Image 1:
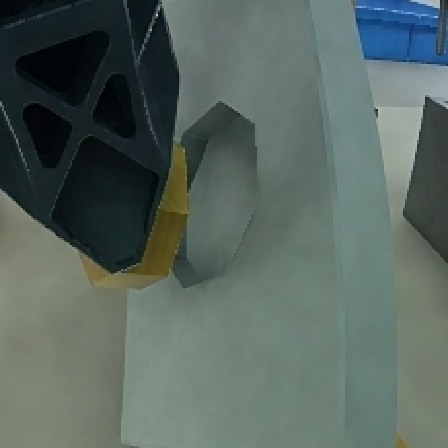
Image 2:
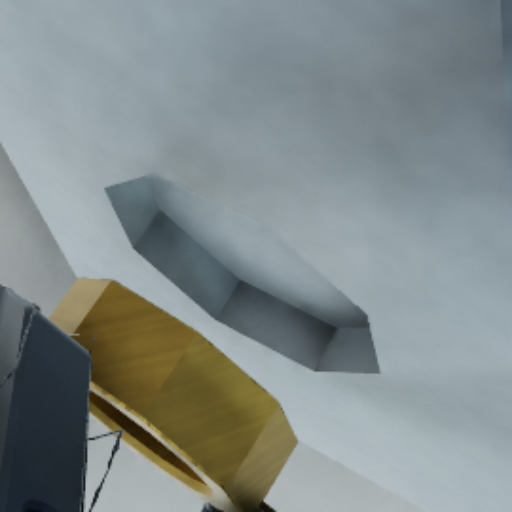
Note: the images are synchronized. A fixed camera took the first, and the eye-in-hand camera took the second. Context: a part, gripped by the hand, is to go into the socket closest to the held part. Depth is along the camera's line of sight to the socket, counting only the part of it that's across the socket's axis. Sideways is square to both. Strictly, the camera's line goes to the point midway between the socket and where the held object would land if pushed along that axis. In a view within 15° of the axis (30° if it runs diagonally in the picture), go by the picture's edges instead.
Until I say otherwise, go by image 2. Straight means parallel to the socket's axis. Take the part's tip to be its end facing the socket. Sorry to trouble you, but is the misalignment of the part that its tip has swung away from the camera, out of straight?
No
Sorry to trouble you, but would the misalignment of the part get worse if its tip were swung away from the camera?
No
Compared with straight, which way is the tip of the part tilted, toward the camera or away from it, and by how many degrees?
Toward the camera, 5°
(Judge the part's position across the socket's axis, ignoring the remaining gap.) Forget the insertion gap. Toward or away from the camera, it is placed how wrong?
Too far away from the camera
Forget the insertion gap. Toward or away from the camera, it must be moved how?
Toward the camera
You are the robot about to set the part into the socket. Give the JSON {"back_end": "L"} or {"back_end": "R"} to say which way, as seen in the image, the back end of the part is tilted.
{"back_end": "L"}
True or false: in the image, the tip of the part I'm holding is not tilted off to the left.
True
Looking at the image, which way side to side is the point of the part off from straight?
Right
